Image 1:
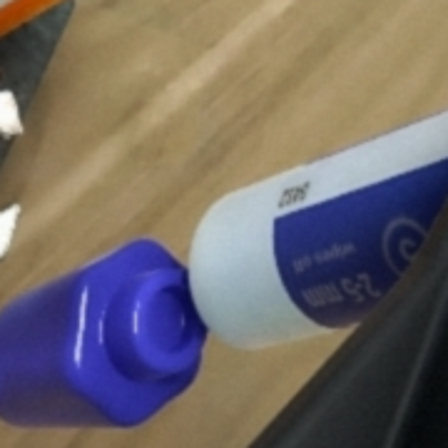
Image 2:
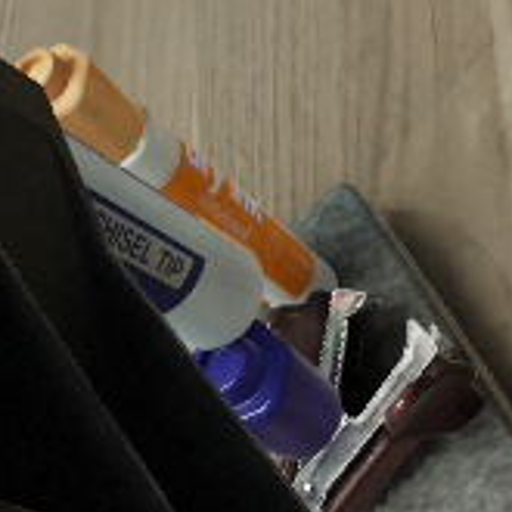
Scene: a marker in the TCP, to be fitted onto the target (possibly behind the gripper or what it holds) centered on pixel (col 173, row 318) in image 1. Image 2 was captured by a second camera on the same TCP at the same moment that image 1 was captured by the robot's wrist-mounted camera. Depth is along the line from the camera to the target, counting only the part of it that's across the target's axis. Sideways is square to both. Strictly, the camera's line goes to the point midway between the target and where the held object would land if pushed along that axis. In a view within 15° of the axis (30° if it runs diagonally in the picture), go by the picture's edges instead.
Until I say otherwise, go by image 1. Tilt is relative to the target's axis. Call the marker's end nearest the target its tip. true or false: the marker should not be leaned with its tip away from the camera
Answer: true
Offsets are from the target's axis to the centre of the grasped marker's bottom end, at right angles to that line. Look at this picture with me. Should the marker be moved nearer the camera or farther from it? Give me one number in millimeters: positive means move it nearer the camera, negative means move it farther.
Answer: +9 mm
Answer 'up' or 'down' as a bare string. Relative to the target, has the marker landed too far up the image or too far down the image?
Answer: up
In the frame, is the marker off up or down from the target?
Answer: up
